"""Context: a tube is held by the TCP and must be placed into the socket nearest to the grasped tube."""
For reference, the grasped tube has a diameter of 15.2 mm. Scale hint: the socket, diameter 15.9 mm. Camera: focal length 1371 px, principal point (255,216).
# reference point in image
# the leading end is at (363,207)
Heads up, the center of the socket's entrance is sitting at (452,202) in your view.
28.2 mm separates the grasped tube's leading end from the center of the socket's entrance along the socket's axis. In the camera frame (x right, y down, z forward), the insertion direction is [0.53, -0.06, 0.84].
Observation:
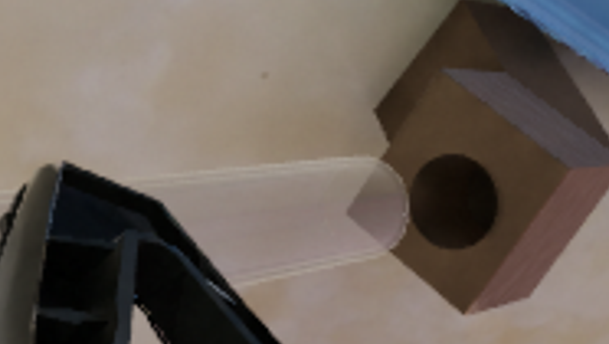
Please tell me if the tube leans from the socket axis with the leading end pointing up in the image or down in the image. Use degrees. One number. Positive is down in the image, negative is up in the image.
-1
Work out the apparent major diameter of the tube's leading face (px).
102
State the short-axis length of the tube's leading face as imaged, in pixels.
90
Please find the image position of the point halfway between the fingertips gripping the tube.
(53,244)
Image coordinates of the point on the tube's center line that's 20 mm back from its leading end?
(294,217)
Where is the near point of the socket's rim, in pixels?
(497,196)
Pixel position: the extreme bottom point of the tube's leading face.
(369,258)
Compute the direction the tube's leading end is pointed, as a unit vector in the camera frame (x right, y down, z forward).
[0.53, -0.08, 0.84]
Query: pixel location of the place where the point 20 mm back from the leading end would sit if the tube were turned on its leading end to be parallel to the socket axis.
(294,215)
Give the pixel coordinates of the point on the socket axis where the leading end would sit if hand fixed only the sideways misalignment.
(373,211)
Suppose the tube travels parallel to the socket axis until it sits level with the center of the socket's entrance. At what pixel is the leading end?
(442,198)
